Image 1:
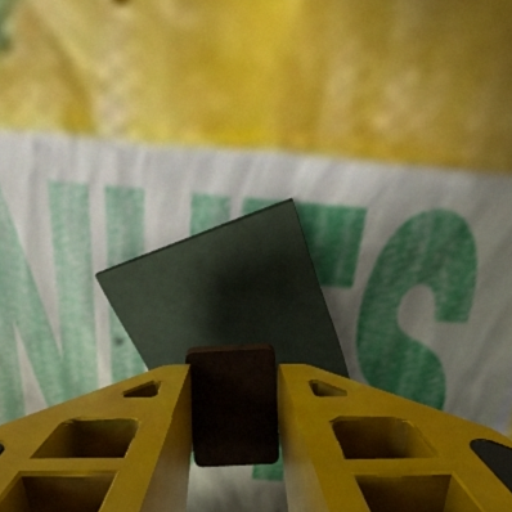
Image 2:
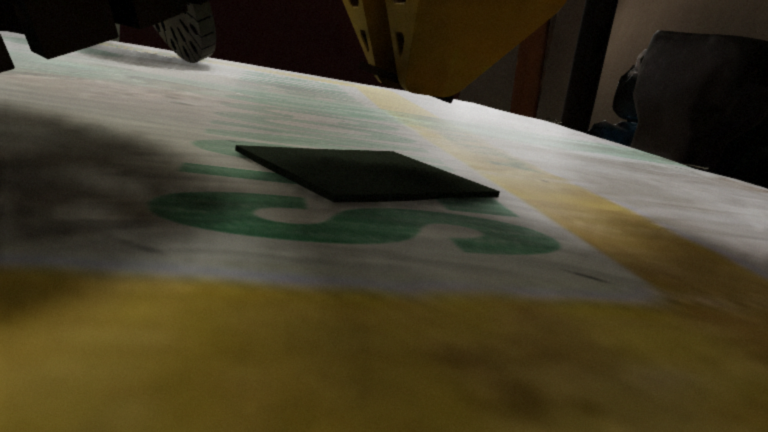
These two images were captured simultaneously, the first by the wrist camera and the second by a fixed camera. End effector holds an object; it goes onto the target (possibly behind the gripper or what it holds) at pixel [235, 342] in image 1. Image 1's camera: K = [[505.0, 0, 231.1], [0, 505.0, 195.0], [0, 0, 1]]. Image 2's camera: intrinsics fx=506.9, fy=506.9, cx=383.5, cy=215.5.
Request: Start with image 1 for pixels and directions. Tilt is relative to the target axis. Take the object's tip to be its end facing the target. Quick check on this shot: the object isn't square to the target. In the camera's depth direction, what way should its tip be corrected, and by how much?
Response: Toward the camera, 10°

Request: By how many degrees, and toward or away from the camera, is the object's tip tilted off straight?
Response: 10 degrees, away from the camera.

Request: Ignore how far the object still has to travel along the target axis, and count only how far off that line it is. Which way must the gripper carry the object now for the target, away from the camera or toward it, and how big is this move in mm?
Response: Away from the camera, 5.8 mm.
